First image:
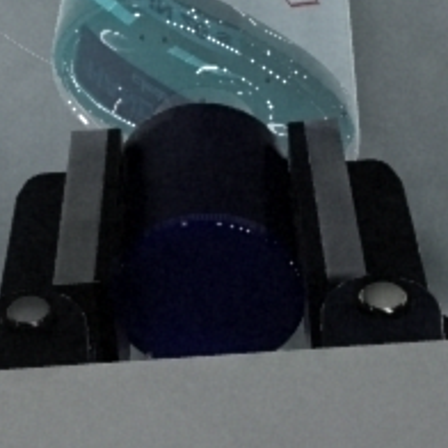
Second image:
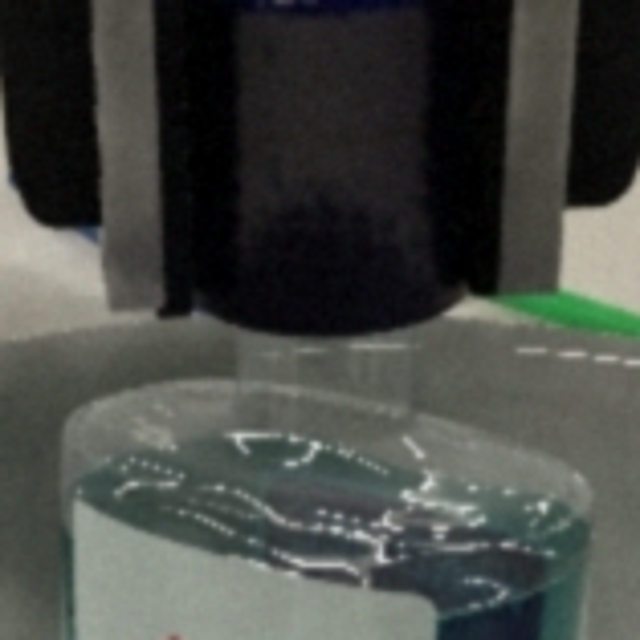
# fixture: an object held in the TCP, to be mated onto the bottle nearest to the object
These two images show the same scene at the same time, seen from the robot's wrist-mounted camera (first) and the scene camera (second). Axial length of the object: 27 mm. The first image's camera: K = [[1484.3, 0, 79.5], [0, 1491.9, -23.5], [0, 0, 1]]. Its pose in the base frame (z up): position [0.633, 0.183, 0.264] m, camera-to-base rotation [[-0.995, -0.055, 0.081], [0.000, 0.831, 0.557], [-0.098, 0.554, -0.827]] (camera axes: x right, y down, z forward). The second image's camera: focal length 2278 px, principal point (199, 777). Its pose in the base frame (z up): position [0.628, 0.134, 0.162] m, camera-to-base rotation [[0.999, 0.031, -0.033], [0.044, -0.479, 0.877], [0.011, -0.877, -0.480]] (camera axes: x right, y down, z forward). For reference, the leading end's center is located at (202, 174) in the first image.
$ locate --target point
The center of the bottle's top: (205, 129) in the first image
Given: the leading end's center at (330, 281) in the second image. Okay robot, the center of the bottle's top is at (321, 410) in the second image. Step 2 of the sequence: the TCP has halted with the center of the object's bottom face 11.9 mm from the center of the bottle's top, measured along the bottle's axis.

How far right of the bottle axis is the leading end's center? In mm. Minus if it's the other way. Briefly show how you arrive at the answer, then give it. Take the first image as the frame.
Leading end at (202, 174), bottle at (205, 129)
Gap along the axis ≈ 11.9 mm
Pushed straight on, it lands at (204, 119)
Its miss has a component of 1.8 px left
Scale that way ≈ 6.91 px/mm
Offset = 1.8 / 6.91 = 0.3 mm
Final answer: -0.3

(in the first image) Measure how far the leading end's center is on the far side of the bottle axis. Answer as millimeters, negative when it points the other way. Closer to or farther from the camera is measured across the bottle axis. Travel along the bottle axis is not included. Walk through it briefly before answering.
The first image: leading end at (202, 174), bottle at (205, 129)
The second image: leading end at (330, 281), bottle at (321, 410)
Let g be the gap along the axis, d the offset away from the first image's camera, and s the offset to the right in the first image
s ≈ -0.3 mm
In the first image it looks 6.2 mm out along the axis: 0.64 g + 0.77 d = 6.2
In the second image it looks 10.6 mm out along the axis: 0.94 g + 0.33 d - 0.01 s = 10.6
Solving: g = 11.9 mm, d = -1.9 mm
Final answer: -1.9

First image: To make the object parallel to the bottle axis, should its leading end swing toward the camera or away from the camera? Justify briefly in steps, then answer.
If it were straight, the object would be seen about 41° from end-on
It's seen about 35° from end-on
Its tail end leans 41 - 35 = 6° toward the camera, so its leading end points away from the camera
Final answer: toward

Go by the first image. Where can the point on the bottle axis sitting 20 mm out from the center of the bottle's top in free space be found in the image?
(201, 224)

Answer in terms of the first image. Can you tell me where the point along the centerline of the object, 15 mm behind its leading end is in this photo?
(205, 242)

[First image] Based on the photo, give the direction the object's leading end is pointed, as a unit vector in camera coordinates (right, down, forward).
[0.04, -0.47, 0.88]

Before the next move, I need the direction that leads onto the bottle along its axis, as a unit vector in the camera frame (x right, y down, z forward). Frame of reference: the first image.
[0.10, -0.55, 0.83]

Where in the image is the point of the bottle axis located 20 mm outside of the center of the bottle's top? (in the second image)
(330, 178)

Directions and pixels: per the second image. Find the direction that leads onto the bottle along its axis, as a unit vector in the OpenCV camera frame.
[-0.01, 0.88, 0.48]

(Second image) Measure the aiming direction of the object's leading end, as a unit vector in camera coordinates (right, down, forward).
[0.05, 0.82, 0.57]

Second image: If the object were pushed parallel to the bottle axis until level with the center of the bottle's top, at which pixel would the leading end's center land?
(324, 417)

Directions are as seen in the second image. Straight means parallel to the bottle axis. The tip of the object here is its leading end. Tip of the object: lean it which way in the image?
Left
